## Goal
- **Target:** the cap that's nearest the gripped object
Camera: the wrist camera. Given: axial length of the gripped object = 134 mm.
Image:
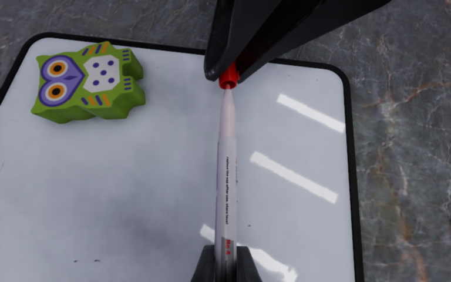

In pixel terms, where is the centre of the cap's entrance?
(228, 85)
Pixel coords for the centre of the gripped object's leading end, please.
(228, 84)
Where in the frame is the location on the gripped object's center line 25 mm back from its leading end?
(227, 125)
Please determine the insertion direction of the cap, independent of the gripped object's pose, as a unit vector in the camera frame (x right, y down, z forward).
[-0.06, -0.97, 0.24]
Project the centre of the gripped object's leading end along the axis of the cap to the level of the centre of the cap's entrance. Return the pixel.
(227, 82)
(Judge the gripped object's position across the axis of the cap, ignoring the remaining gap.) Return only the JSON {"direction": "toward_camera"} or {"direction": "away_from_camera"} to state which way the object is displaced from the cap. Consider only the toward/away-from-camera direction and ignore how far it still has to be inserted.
{"direction": "toward_camera"}
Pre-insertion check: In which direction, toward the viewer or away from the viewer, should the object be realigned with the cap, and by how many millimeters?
Away from the viewer, 2 mm
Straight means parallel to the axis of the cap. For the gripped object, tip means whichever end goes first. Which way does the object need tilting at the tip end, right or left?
Left
